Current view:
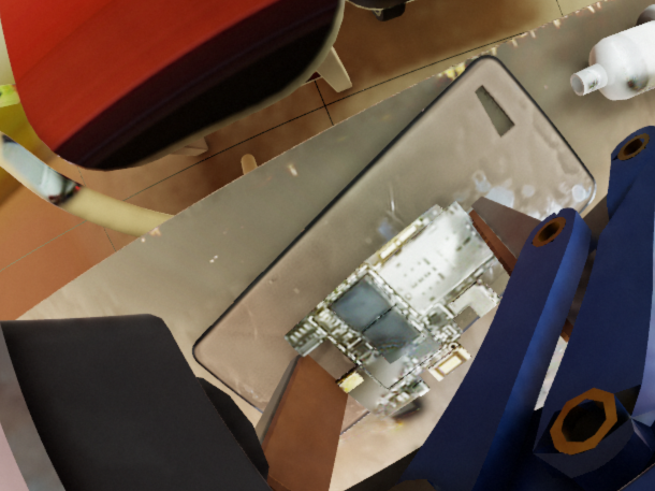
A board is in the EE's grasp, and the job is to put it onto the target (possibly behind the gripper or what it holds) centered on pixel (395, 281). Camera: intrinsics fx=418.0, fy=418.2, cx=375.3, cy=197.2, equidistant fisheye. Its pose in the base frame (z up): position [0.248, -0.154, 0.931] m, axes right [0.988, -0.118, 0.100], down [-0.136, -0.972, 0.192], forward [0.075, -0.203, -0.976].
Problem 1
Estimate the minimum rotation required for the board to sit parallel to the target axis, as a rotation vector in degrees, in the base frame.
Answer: [-1, 6, 0]
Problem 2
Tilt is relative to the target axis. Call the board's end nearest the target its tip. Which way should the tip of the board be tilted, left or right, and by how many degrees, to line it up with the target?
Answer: Left, 6 degrees
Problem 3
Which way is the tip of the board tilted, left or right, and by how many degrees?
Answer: Right, 6 degrees
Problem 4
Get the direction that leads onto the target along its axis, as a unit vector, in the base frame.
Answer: [0.00, 0.00, -1.00]
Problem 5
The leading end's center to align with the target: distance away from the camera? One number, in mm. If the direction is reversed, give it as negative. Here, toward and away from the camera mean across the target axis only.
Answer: -3.8
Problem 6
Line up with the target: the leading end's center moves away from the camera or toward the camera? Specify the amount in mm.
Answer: toward, 3.8 mm
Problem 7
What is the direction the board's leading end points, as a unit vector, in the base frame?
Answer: [0.11, 0.01, -0.99]
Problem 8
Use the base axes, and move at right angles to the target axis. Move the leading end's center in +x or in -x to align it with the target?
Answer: -x
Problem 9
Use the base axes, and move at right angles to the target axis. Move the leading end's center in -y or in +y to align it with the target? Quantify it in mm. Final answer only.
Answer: +y, 3.7 mm
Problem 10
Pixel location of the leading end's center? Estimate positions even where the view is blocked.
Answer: (410, 321)
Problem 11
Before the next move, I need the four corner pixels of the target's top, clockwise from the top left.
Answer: (488, 44), (603, 190), (319, 452), (182, 355)
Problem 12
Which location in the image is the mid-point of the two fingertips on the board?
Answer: (403, 301)
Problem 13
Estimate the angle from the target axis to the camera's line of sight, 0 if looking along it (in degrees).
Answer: 24°
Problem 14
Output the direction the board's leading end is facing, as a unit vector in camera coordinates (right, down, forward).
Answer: [0.01, -0.22, 0.98]
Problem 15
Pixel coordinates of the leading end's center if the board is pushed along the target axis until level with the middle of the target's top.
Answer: (398, 290)
